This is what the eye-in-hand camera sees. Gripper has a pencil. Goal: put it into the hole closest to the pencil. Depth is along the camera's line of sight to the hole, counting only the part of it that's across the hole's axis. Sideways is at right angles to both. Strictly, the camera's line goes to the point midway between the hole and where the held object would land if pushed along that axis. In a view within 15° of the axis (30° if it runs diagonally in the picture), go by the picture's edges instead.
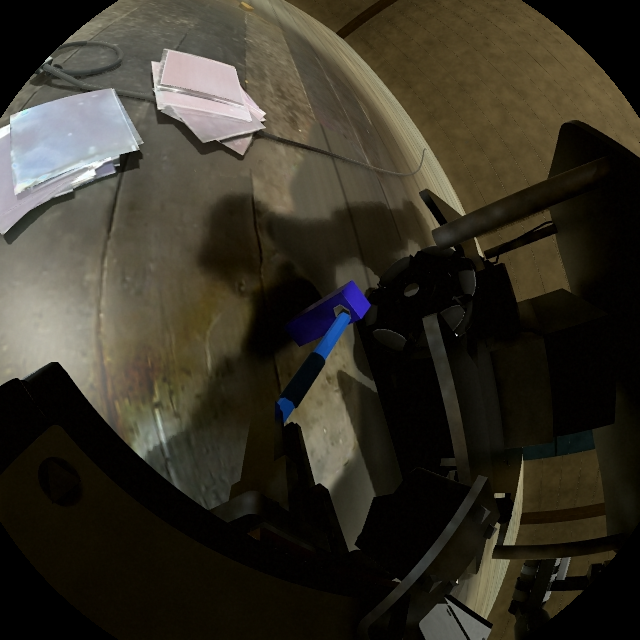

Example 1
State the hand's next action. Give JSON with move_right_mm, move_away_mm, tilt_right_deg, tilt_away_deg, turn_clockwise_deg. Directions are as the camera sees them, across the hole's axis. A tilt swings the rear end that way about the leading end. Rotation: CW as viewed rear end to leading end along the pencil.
{"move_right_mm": -3.2, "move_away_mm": 3.8, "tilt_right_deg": -4, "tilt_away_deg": 0, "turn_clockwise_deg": 0}
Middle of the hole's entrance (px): (342, 313)
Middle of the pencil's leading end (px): (344, 317)
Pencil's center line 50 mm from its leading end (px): (313, 364)
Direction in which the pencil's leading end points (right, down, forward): [0.45, -0.59, 0.67]
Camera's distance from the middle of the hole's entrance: 20.0 cm
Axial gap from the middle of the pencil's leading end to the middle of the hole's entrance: 5.6 mm
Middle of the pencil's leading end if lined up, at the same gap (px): (339, 317)
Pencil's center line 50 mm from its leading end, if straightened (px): (309, 361)
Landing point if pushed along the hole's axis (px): (347, 313)
